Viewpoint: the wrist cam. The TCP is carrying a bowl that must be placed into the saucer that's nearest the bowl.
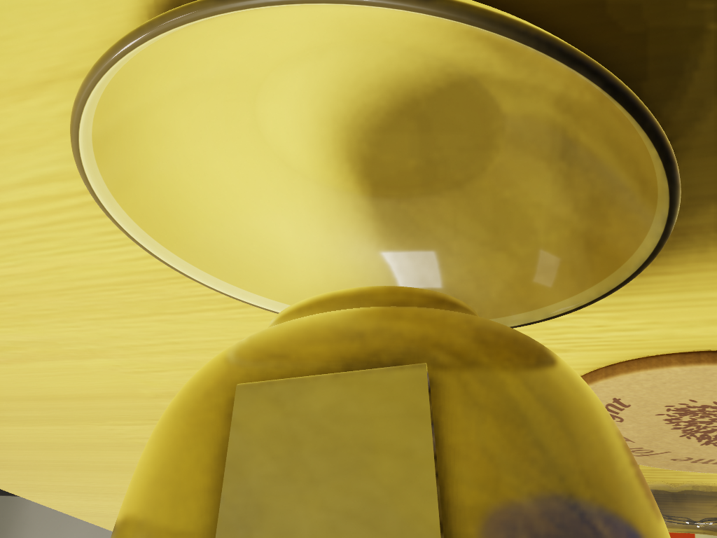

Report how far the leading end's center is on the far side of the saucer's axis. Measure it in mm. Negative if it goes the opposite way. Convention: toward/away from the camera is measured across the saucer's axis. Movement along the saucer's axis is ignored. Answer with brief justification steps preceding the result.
Leading end at (373, 333), saucer at (368, 215)
Gap along the axis ≈ 19.1 mm
Pushed straight in, it lands at (388, 227)
Its miss has a component of 9.8 px further from the camera
Scale that way ≈ 3.15 px/mm
Offset = 9.8 / 3.15 = 3.1 mm
Answer: 3.1
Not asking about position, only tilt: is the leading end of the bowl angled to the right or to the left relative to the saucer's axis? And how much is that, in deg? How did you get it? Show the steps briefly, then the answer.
Leading end at (373, 333)
10 mm back along its center line: (376, 395)
If it were straight, that would be at (365, 395)
The difference has a component of 11.5 px to the right
At about 6.72 px/mm, that's 11.5 / 6.72 = 1.7 mm
Its back end leans asin(1.7 / 10) = 10° that way, so its leading end points to the left
Answer: 10 degrees left
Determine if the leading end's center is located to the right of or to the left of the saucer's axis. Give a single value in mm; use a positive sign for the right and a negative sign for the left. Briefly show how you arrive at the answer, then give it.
Leading end at (373, 333), saucer at (368, 215)
Gap along the axis ≈ 19.1 mm
Pushed straight in, it lands at (388, 227)
Its miss has a component of 21.8 px to the right
Scale that way ≈ 6.14 px/mm
Offset = 21.8 / 6.14 = 3.6 mm
Answer: 3.6
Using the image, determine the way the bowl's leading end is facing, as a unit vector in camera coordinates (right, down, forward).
[-0.04, -0.88, 0.47]
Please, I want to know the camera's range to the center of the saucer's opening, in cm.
13.9 cm
